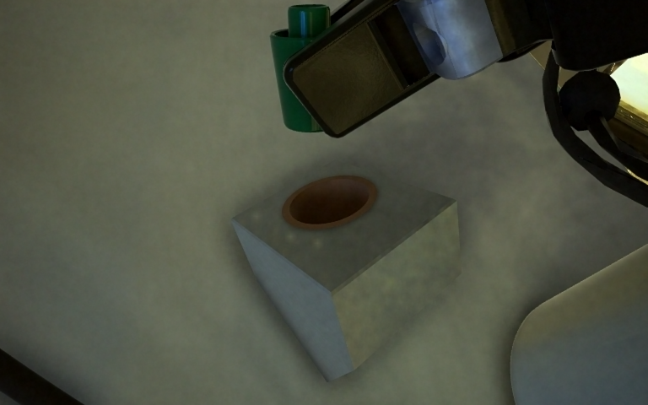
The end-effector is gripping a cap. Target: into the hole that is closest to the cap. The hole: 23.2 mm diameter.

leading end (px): (313, 122)
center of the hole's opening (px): (328, 199)
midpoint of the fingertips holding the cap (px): (307, 90)
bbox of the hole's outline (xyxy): [289, 179, 369, 224]
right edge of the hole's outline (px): (368, 189)
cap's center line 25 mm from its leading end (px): (309, 18)
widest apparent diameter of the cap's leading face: 60 px
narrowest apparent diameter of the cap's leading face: 20 px
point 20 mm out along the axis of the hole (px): (311, 135)
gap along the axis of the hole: 21.7 mm
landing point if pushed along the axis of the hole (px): (331, 191)

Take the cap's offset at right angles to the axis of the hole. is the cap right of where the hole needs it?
yes

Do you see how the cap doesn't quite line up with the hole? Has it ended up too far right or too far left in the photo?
It's ended up too far right.

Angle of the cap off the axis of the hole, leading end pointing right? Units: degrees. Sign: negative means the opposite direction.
-12.0

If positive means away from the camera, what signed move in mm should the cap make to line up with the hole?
-4.4 mm

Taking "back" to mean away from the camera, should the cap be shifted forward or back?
forward
